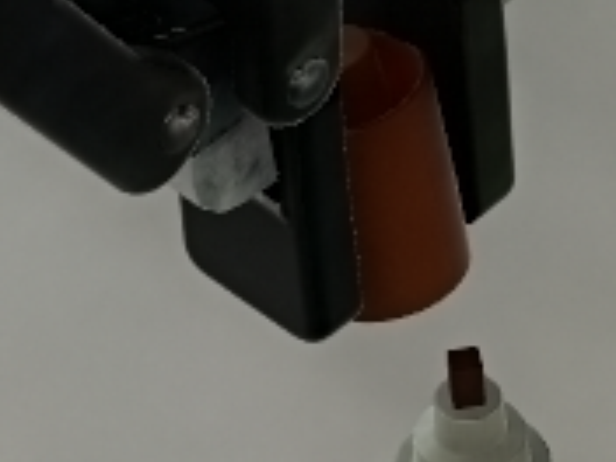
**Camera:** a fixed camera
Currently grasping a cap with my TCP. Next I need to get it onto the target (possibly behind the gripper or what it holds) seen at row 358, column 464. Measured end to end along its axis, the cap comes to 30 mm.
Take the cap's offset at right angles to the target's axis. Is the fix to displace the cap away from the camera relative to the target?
No
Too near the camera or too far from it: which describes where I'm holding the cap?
Too far from it.
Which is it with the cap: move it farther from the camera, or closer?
Move it closer to the camera, 3.7 mm.
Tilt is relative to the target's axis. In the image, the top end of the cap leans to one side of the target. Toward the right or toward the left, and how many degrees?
Toward the left, 8.6°
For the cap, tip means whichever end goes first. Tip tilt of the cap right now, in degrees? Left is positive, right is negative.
-8.6°
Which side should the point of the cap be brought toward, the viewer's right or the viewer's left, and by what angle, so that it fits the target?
The viewer's left, 8.6°
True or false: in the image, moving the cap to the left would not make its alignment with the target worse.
False
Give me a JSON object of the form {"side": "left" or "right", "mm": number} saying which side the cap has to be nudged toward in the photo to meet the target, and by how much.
{"side": "right", "mm": 7.4}
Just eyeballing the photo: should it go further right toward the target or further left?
It should go further right.
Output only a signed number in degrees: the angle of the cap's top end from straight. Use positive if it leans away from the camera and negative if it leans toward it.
8.2
